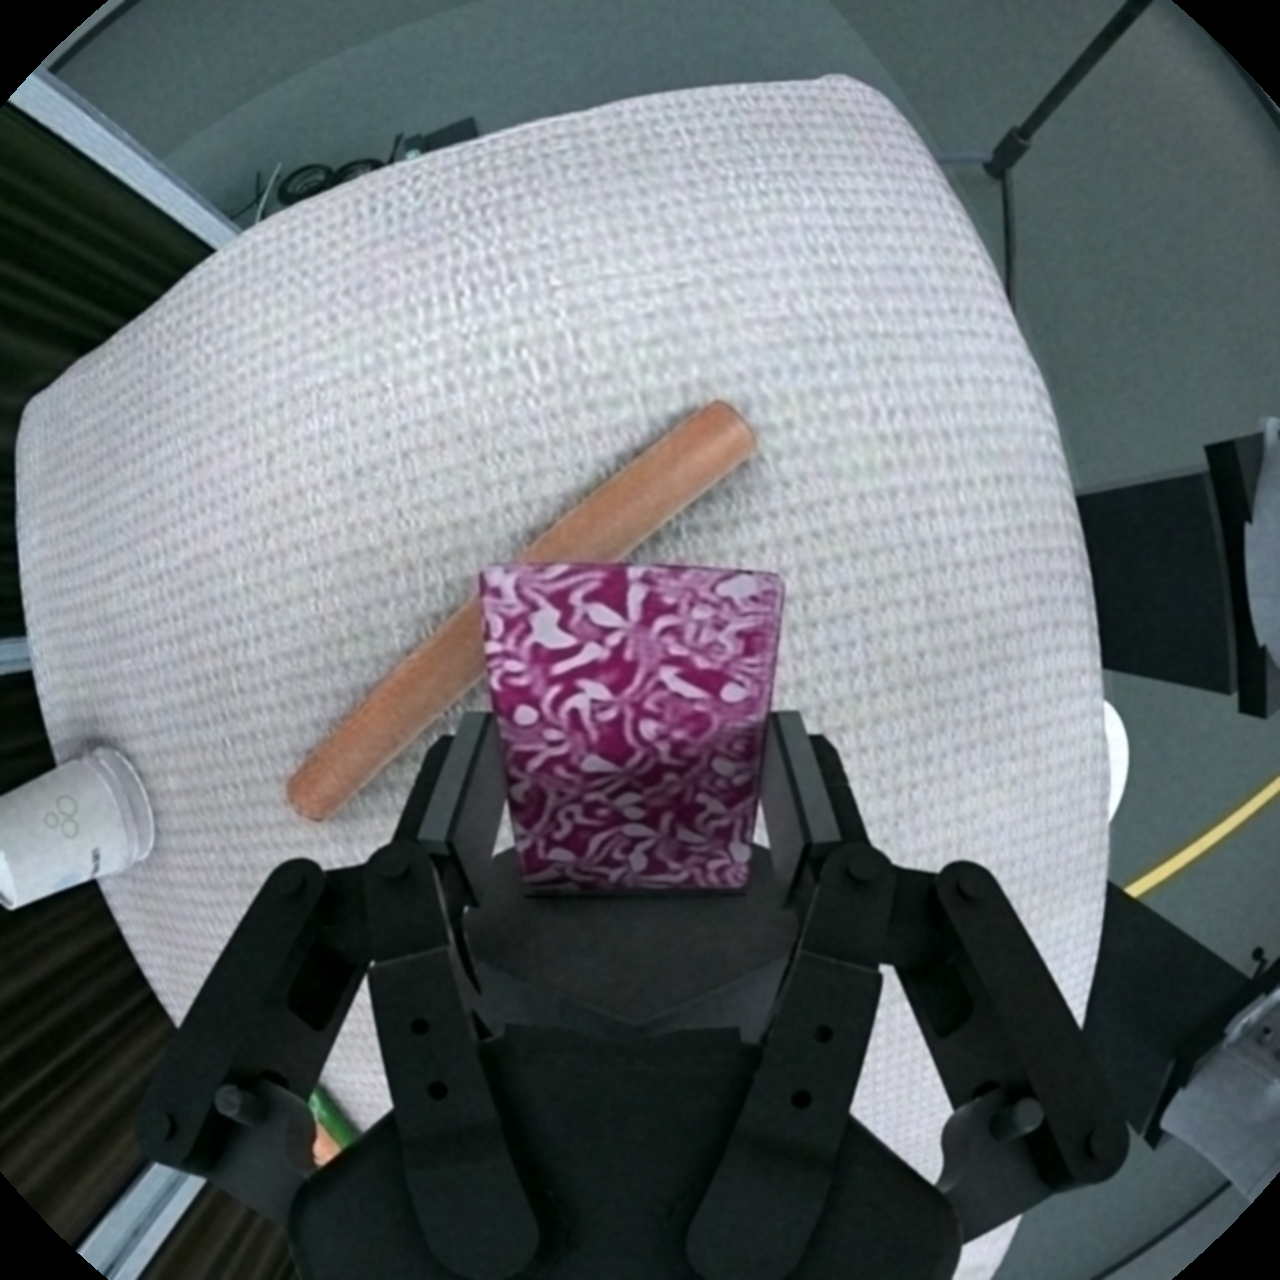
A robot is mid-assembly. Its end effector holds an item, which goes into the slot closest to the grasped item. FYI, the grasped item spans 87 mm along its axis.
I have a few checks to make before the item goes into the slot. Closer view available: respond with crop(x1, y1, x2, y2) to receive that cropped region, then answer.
crop(420, 500, 880, 960)
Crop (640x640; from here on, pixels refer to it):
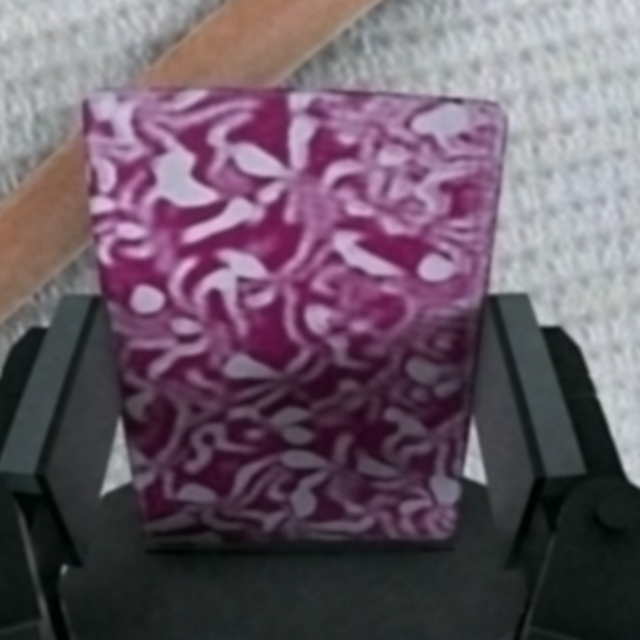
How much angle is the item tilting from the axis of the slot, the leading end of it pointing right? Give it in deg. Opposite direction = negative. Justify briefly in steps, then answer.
Leading end at (301, 544)
50 mm back along its center line: (293, 323)
If it were straight, that would be at (297, 286)
The difference has a component of 4.8 px left
At about 6.21 px/mm, that's 4.8 / 6.21 = 0.8 mm
Its rear end leans asin(0.8 / 50) = 1° that way, so its leading end points right
=> 1
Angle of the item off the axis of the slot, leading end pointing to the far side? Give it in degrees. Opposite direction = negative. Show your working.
If it were straight, the item would be seen about 60° from end-on
It's seen about 42° from end-on
Its rear end leans 60 - 42 = 18° to the near side, so its leading end points to the far side
=> 18
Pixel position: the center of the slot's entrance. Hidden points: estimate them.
(299, 552)
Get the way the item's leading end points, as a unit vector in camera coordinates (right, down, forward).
[0.02, 0.92, 0.39]
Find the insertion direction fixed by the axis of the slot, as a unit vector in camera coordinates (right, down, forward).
[0.01, 1.00, 0.09]
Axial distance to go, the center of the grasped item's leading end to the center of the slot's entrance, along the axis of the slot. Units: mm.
2.0 mm
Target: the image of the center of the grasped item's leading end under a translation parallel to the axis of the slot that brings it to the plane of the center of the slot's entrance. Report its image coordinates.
(301, 553)
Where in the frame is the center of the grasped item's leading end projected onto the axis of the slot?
(299, 543)
